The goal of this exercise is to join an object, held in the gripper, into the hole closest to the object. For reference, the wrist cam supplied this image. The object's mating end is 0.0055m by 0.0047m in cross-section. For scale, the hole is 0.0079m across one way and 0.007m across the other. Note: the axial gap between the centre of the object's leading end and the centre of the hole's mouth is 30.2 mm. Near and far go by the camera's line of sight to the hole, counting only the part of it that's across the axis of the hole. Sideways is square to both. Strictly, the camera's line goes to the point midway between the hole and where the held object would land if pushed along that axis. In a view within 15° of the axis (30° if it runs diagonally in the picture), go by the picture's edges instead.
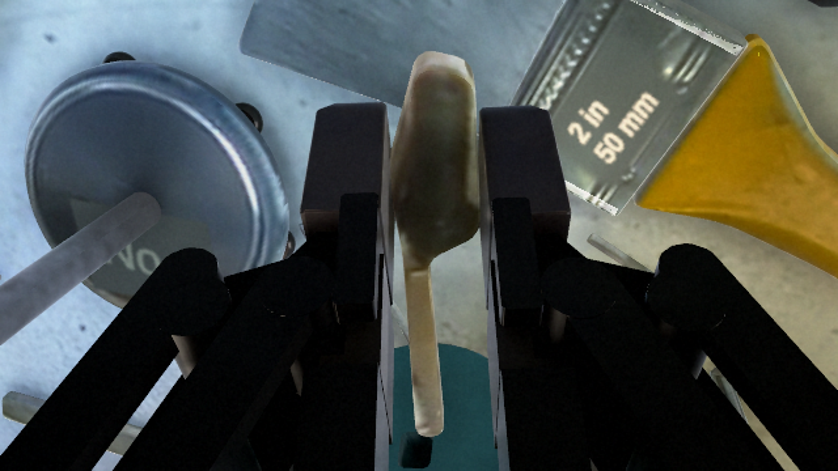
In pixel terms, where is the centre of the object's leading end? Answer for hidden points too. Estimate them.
(430, 425)
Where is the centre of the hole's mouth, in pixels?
(415, 449)
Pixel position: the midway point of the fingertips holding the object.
(434, 134)
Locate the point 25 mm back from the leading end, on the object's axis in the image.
(421, 318)
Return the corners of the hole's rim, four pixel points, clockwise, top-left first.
(401, 431), (433, 432), (429, 468), (396, 467)
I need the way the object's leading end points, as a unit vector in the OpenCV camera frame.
[0.06, 0.79, 0.62]
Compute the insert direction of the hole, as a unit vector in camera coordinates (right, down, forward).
[0.23, 0.60, 0.77]
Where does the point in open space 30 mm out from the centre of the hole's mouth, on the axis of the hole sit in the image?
(376, 384)
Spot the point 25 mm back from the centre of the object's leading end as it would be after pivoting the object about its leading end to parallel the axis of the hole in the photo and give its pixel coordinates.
(392, 353)
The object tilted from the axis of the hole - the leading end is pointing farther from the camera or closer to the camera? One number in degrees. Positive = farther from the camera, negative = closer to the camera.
-8
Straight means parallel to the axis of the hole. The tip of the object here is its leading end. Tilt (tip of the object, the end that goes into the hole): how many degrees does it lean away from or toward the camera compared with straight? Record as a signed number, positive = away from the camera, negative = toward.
-8°
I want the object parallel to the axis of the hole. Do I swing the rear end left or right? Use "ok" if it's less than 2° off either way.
left
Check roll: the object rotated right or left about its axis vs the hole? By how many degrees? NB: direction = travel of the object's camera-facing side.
9° right
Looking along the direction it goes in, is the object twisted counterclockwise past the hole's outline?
Yes.
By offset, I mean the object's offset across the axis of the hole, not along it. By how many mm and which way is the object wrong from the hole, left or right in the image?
4.6 mm right
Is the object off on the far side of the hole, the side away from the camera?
No
